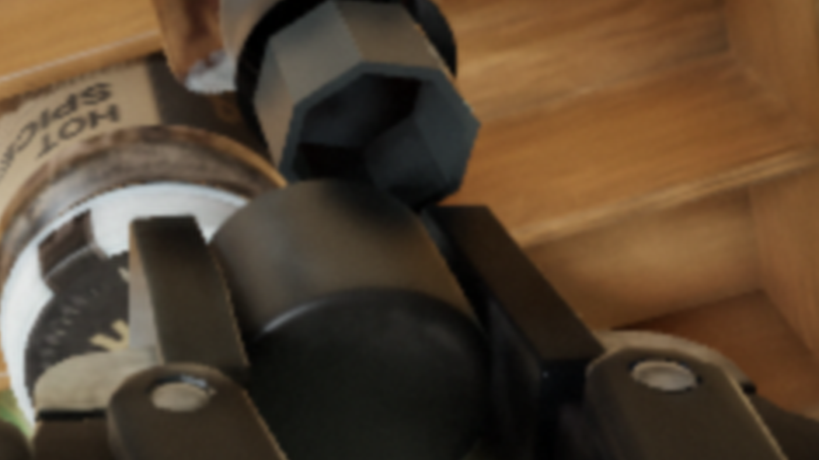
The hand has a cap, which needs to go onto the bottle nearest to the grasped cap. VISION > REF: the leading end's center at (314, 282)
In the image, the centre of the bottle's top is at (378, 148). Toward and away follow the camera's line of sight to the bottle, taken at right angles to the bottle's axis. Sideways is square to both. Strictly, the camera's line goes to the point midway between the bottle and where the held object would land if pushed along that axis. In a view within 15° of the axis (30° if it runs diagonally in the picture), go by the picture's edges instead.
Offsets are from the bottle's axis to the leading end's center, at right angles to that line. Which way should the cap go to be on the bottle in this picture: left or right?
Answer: right

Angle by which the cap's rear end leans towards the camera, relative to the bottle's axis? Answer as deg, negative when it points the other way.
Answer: -1

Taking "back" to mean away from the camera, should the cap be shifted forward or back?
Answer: forward

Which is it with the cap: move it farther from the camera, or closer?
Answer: Move it closer to the camera, 8 mm.
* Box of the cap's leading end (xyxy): [192, 178, 435, 377]
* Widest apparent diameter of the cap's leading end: 246 px
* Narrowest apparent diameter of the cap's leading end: 195 px
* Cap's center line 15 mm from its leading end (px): (346, 370)
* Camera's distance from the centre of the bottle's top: 17.5 cm
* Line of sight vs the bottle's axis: 33°
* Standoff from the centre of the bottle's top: 7 mm
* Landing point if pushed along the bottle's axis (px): (300, 243)
